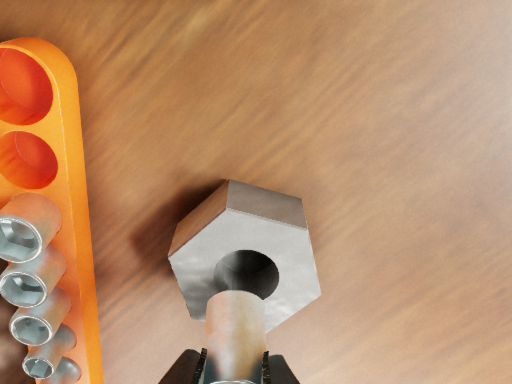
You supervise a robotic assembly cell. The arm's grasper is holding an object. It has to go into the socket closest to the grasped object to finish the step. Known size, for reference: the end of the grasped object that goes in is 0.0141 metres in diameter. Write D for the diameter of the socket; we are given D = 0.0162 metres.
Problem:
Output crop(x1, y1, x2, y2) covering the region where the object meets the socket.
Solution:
crop(170, 164, 390, 384)
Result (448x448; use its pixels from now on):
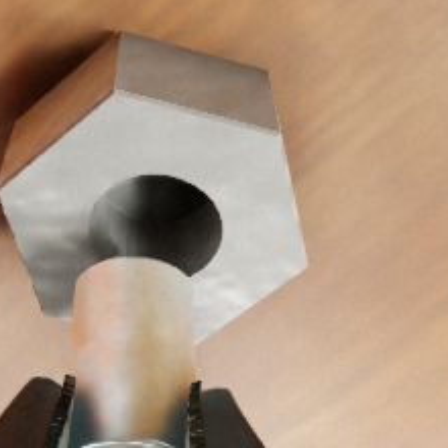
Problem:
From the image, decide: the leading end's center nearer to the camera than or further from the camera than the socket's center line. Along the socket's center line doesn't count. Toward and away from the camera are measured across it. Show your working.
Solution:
Leading end at (134, 287), socket at (155, 231)
Gap along the axis ≈ 4.8 mm
Pushed straight in, it lands at (136, 260)
Its miss has a component of 30.2 px further from the camera
Scale that way ≈ 6.67 px/mm
Offset = 30.2 / 6.67 = 4.5 mm
Final answer: Further
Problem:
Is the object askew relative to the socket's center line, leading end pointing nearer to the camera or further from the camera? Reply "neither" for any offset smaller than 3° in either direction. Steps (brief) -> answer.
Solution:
Leading end at (134, 287)
10 mm back along its center line: (130, 367)
If it were straight, that would be at (131, 349)
The difference has a component of 21.4 px further from the camera
At about 6.92 px/mm, that's 21.4 / 6.92 = 3.1 mm
Its back end leans asin(3.1 / 10) = 18° that way, so its leading end points nearer to the camera
Final answer: Nearer
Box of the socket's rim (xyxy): [87, 174, 223, 284]
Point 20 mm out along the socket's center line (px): (151, 353)
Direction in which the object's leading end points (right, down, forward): [0.01, -0.70, 0.71]
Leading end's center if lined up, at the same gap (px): (154, 256)
